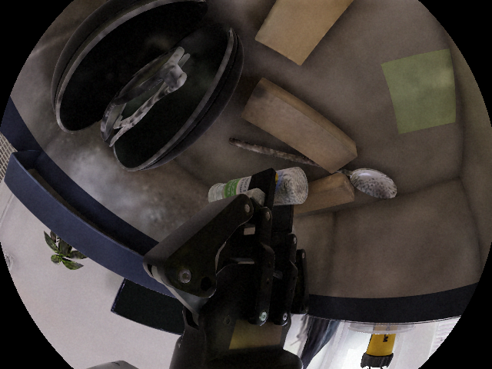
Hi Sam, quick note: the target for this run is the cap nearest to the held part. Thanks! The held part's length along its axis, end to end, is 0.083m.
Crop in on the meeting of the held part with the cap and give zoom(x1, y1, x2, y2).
zoom(190, 130, 300, 240)
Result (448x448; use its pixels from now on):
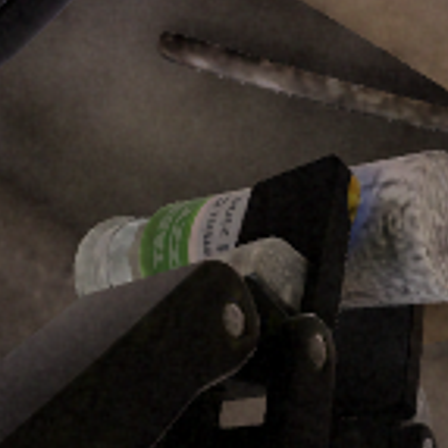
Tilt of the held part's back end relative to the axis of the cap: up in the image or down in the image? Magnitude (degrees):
10° down
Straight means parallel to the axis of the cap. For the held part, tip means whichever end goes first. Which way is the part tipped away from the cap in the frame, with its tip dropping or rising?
rising
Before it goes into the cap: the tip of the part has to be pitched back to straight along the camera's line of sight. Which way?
Away from the lens
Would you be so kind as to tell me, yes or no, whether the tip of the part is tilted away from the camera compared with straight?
No
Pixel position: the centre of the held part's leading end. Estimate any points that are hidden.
(162, 261)
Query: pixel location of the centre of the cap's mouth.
(150, 268)
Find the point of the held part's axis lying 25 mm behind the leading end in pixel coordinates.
(231, 253)
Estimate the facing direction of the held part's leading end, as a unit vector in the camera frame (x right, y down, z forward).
[-0.71, 0.12, 0.69]
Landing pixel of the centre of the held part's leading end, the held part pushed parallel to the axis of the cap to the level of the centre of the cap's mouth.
(149, 267)
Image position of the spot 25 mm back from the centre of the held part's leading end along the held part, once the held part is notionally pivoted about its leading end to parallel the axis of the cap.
(222, 236)
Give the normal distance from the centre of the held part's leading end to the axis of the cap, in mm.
0.5
